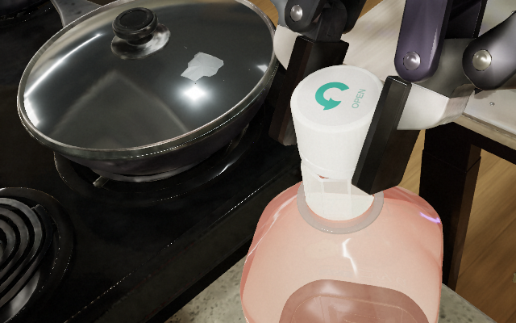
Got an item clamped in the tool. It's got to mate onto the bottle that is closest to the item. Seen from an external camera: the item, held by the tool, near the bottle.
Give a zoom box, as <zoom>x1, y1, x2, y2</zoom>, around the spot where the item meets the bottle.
<zoom>240, 30, 410, 200</zoom>
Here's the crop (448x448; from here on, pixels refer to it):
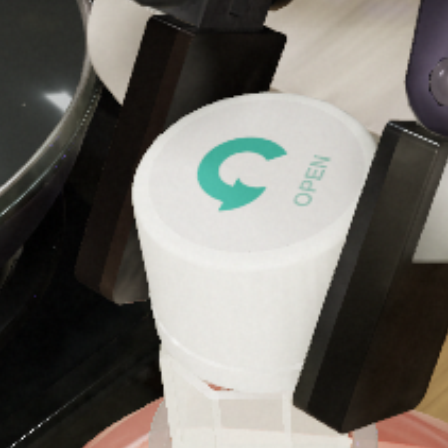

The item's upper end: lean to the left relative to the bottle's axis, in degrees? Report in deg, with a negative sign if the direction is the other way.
2

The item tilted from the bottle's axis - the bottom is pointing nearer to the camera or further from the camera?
Further

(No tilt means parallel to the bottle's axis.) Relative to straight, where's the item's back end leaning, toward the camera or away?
It's leaning toward the camera.

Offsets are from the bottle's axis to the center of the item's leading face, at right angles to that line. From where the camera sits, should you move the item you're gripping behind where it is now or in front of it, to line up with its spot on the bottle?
In front

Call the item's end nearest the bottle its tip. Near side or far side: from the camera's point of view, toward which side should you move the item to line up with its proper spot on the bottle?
Near side
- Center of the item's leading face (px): (271, 298)
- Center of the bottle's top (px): (253, 329)
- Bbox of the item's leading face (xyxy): [154, 213, 392, 394]
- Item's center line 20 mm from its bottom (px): (258, 190)
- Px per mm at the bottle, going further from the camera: 5.4
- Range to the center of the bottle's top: 19.5 cm
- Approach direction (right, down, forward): [0.15, 0.68, 0.72]
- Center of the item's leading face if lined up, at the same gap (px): (251, 307)
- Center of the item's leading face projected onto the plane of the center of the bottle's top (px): (272, 321)
